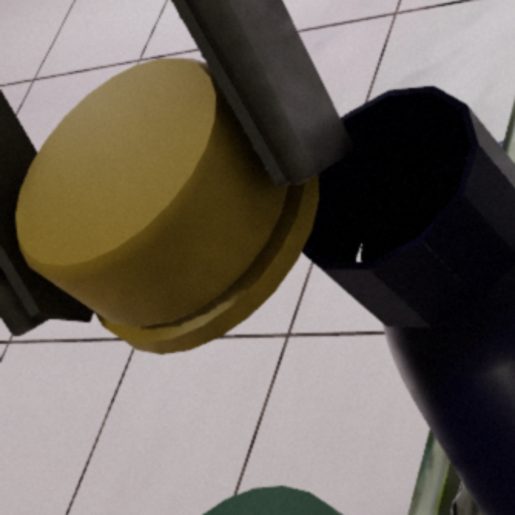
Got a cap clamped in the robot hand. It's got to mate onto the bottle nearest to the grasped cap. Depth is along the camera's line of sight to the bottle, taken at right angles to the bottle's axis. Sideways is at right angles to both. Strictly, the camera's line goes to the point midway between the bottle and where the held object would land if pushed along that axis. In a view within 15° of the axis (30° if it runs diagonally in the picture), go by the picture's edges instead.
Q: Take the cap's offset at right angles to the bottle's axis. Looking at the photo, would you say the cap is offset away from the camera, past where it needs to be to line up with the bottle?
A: Yes
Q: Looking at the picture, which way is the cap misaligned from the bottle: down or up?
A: Down
